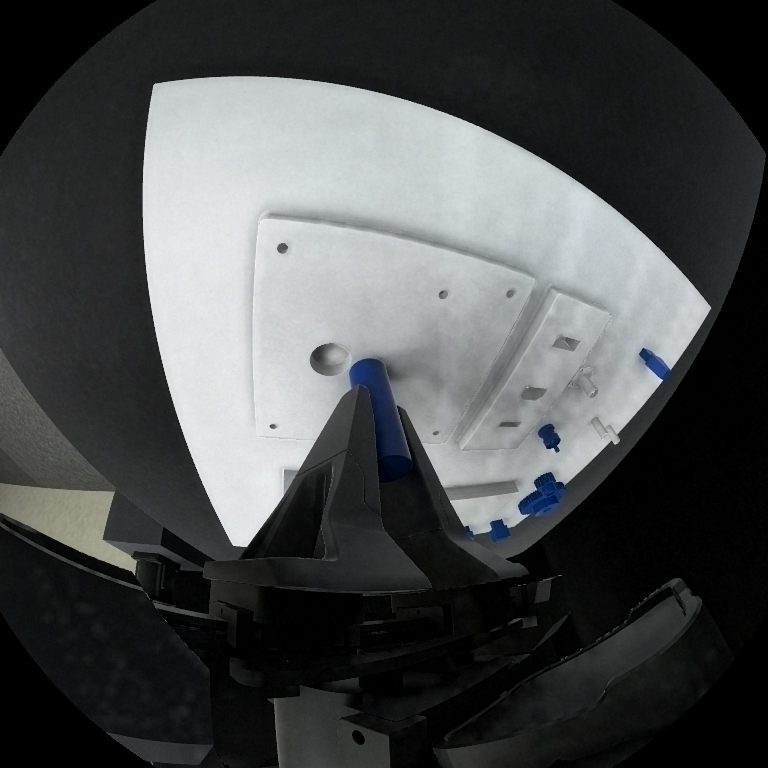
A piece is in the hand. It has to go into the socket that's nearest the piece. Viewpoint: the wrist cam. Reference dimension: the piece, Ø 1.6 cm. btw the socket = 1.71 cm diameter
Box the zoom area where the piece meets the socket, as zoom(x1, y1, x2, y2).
zoom(280, 310, 480, 510)
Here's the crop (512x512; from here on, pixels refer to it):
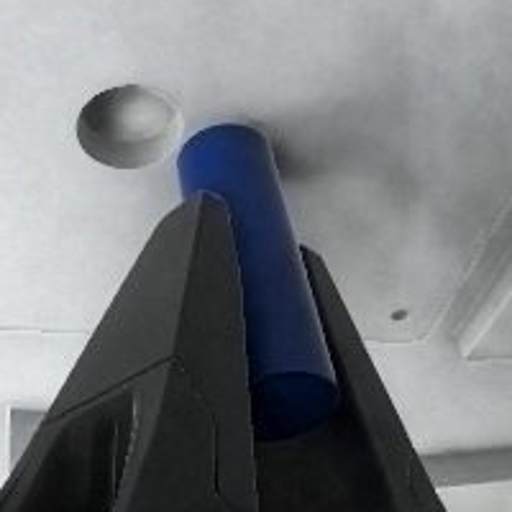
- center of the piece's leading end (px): (224, 160)
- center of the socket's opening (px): (129, 129)
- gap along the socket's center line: 2.5 mm
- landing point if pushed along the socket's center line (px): (222, 150)
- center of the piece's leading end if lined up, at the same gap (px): (130, 139)
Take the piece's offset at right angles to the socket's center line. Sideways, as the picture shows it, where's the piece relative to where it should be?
Too far right
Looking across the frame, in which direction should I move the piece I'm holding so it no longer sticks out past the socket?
To the left.
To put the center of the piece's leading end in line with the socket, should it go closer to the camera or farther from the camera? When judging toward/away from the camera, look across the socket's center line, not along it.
closer
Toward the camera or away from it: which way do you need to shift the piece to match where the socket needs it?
Toward
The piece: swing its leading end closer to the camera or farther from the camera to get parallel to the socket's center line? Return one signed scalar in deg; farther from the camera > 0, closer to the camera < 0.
-1
